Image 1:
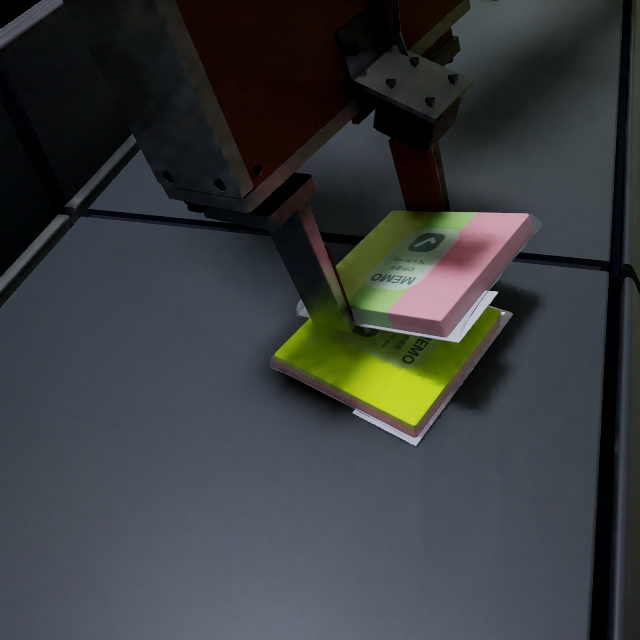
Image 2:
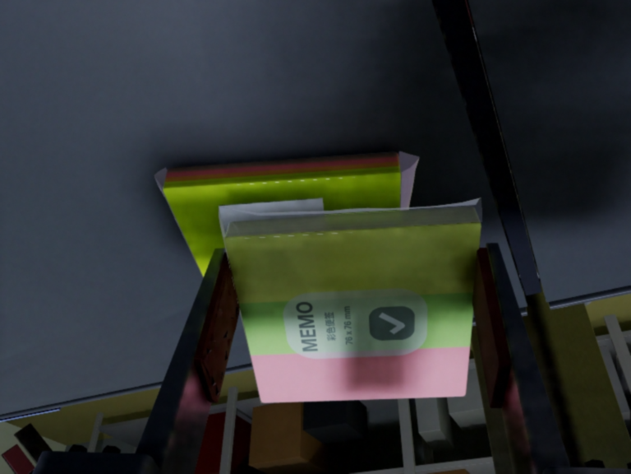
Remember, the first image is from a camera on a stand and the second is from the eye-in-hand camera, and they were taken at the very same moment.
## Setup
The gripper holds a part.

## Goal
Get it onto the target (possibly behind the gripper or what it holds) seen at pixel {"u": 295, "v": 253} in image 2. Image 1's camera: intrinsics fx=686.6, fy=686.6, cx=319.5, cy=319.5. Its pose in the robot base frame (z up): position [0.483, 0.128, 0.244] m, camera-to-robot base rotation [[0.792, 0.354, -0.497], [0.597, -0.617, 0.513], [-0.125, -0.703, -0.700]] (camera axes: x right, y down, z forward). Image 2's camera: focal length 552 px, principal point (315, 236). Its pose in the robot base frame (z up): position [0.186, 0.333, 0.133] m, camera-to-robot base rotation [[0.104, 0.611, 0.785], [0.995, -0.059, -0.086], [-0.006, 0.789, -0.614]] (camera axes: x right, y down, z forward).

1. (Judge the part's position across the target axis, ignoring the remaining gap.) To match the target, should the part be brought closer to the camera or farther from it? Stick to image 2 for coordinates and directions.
Closer
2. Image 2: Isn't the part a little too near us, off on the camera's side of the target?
No
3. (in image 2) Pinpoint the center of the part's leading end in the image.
(353, 305)
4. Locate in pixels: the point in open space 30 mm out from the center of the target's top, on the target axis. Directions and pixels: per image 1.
(384, 285)
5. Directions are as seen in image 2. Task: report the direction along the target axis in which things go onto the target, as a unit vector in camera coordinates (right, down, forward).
[0.01, -0.79, 0.61]
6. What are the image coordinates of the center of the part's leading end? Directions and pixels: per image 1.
(418, 276)
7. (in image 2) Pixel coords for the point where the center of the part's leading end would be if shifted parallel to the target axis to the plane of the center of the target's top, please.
(351, 257)
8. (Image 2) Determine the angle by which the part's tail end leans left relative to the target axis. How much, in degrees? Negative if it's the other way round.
+1
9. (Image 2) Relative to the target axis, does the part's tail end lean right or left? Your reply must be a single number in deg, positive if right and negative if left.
-1
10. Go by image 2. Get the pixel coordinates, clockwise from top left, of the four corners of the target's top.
(158, 188), (405, 171), (401, 302), (217, 311)
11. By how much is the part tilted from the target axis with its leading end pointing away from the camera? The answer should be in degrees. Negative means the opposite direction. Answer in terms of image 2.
+18
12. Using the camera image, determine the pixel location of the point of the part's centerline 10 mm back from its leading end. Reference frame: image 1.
(412, 258)
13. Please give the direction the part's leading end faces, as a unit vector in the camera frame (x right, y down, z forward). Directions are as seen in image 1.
[0.36, 0.78, 0.51]
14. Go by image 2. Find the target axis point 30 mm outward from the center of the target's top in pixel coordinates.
(293, 324)
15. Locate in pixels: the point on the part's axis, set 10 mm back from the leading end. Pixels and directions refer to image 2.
(354, 325)
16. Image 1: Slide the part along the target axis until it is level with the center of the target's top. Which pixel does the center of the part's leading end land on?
(419, 309)
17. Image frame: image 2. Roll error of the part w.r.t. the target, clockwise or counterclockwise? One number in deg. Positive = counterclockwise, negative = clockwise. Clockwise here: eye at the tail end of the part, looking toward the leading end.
0
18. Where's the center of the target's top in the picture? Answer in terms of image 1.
(388, 332)
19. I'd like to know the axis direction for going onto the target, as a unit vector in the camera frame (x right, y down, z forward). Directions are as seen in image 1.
[0.13, 0.70, 0.70]
